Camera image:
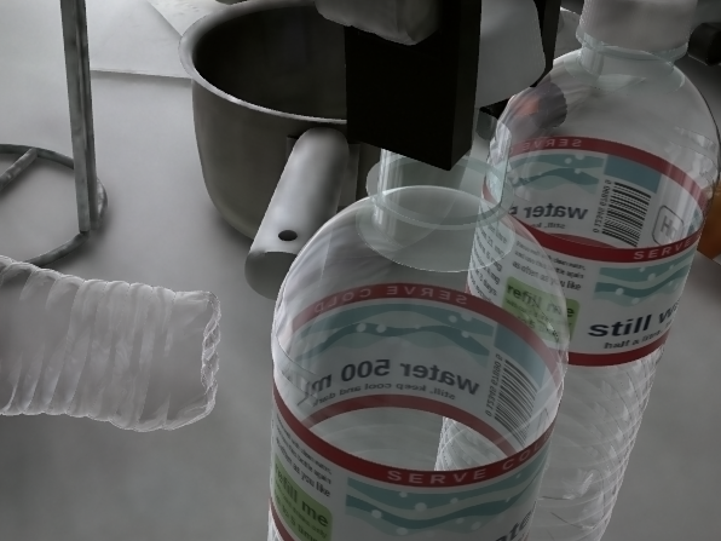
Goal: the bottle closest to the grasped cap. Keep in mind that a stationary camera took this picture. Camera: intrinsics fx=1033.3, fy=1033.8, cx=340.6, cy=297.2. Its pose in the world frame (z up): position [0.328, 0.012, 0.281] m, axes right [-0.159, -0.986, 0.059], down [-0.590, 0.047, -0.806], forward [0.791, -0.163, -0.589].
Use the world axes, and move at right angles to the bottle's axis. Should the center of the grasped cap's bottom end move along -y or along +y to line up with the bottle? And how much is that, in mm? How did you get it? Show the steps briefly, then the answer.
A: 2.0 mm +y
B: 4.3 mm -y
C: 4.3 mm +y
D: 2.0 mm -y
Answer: Move right ≈ -2.1 mm, along [-0.30, -0.95, 0.00]
Move farther from the camera ≈ 0.1 mm, along [0.95, -0.30, 0.00]
y: -2.1 × -0.95 + 0.1 × -0.3 = 2.0 mm
So: A
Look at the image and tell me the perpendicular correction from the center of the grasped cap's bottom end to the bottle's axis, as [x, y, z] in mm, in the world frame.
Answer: [0.8, 2.0, 0.0]
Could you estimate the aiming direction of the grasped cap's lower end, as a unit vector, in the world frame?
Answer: [-0.07, -0.28, -0.96]
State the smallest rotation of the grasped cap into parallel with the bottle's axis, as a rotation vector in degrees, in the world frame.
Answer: [16, -4, 0]
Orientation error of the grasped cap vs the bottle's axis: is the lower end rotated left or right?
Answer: Right
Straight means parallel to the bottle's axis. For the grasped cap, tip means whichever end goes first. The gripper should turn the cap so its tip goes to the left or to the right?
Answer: So the tip goes to the left.
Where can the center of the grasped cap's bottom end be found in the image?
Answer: (467, 75)
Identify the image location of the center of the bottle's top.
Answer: (440, 184)
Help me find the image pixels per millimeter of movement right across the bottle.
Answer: 5.2
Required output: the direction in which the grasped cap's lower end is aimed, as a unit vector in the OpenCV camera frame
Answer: [0.23, 0.80, 0.56]
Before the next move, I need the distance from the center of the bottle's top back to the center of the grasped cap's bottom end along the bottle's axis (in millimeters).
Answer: 22.6 mm
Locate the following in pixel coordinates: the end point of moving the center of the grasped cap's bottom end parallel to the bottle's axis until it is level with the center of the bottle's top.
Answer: (451, 186)
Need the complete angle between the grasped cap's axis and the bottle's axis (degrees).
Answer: 17°
